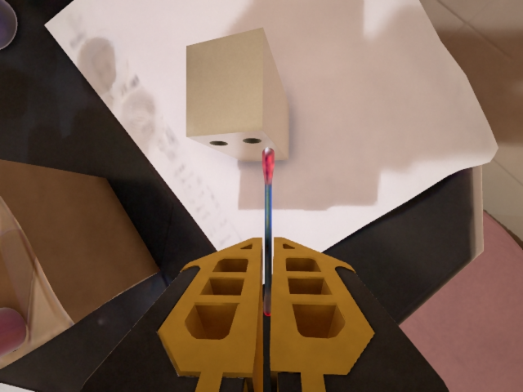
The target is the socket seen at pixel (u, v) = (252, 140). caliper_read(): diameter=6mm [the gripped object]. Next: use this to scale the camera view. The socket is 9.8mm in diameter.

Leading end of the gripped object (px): (268, 147)
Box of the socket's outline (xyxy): [242, 138, 261, 143]
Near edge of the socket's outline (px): (251, 138)
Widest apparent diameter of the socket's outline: 19 px
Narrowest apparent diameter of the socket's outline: 5 px
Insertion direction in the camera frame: [0.01, -1.00, -0.01]
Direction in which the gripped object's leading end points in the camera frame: [0.00, -1.00, 0.00]
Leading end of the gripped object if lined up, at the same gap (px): (252, 149)
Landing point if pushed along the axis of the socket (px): (268, 138)
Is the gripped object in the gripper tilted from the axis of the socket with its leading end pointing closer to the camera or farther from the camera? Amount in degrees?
0 deg
